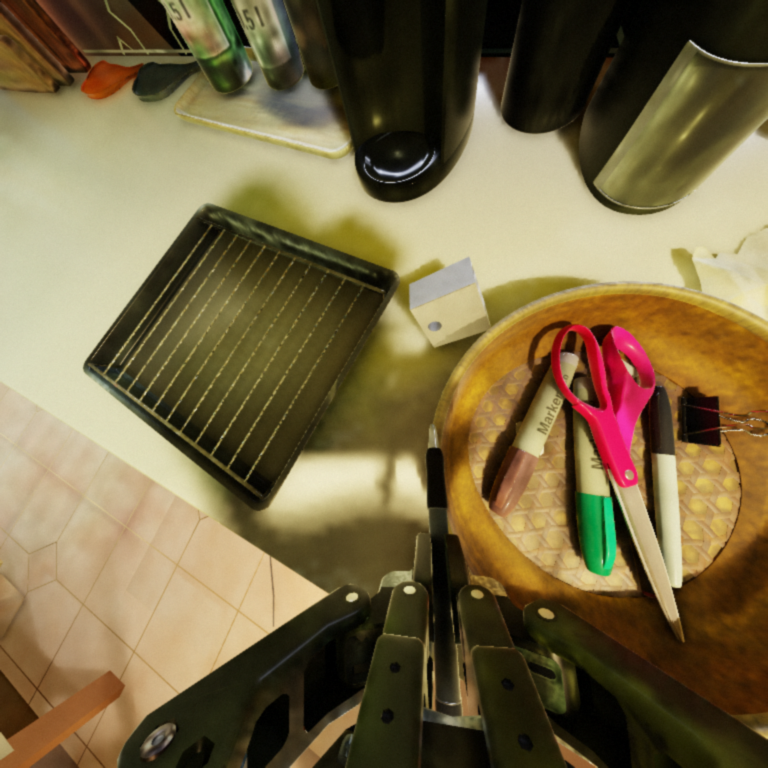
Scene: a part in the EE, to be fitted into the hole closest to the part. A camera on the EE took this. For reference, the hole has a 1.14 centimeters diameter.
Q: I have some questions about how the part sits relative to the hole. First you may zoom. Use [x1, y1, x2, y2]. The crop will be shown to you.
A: [290, 270, 580, 560]
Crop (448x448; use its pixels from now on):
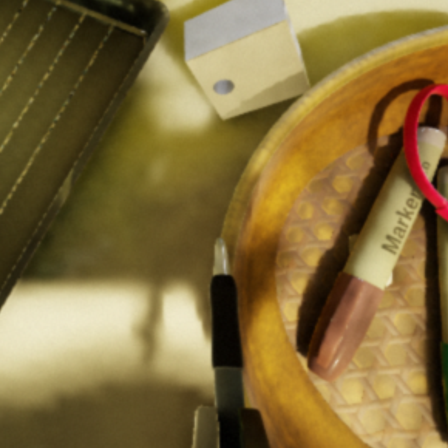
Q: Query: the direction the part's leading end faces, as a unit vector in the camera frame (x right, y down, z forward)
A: [0.04, -0.85, 0.53]
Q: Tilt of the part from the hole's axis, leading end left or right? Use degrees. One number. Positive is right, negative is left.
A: 0.3
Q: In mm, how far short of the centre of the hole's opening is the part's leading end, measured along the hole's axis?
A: 93.0 mm
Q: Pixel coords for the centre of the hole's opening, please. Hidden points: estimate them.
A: (223, 87)
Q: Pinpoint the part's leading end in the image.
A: (220, 238)
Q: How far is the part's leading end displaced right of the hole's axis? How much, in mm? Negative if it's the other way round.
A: -6.9
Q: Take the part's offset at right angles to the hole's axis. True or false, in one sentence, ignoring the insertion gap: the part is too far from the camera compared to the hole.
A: False, it is not too far from the camera.
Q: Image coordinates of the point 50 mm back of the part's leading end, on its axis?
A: (228, 375)
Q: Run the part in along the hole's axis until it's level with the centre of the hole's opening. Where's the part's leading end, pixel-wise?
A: (210, 77)
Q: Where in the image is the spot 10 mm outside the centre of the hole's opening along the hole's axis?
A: (224, 100)
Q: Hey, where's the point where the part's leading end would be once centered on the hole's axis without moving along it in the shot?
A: (237, 246)
